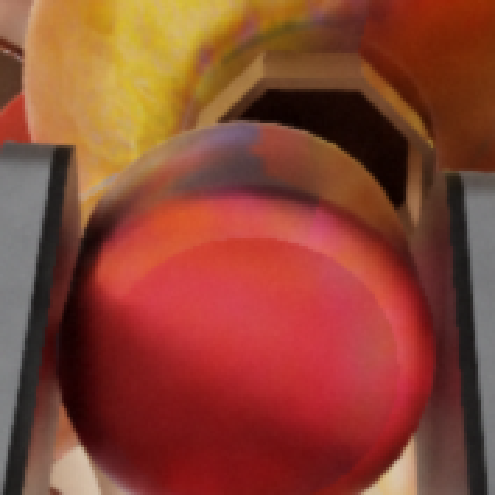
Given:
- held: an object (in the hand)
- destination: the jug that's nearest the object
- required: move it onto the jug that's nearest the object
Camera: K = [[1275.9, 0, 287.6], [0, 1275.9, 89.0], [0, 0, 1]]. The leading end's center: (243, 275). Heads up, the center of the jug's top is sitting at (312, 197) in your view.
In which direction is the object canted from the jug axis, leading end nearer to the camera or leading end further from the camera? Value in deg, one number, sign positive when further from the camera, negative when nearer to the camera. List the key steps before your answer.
Leading end at (243, 275)
20 mm back along its center line: (249, 366)
If it were straight, that would be at (236, 351)
The difference has a component of 15.7 px further from the camera
At about 10.04 px/mm, that's 15.7 / 10.04 = 1.6 mm
Its tail end leans asin(1.6 / 20) = 5° that way, so its leading end points nearer to the camera
Final answer: -5
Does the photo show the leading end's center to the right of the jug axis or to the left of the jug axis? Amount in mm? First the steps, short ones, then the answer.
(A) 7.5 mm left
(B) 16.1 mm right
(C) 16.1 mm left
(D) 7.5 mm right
Leading end at (243, 275), jug at (312, 197)
Gap along the axis ≈ 10.8 mm
Pushed straight on, it lands at (246, 242)
Its miss has a component of 64.6 px to the left
Scale that way ≈ 8.62 px/mm
Offset = 64.6 / 8.62 = 7.5 mm
Final answer: A
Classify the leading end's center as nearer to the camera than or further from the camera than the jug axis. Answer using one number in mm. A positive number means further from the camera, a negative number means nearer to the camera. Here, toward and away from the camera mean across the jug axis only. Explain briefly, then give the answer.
Leading end at (243, 275), jug at (312, 197)
Gap along the axis ≈ 10.8 mm
Pushed straight on, it lands at (246, 242)
Its miss has a component of 46.5 px further from the camera
Scale that way ≈ 8.25 px/mm
Offset = 46.5 / 8.25 = 5.6 mm
Final answer: 5.6
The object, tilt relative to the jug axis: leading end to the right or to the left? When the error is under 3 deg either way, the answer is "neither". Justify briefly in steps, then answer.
Leading end at (243, 275)
20 mm back along its center line: (249, 366)
If it were straight, that would be at (236, 351)
The difference has a component of 13.5 px to the right
At about 10.76 px/mm, that's 13.5 / 10.76 = 1.3 mm
Its tail end leans asin(1.3 / 20) = 4° that way, so its leading end points to the left
Final answer: Left
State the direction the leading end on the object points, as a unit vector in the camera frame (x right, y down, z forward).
[-0.06, -0.29, 0.96]
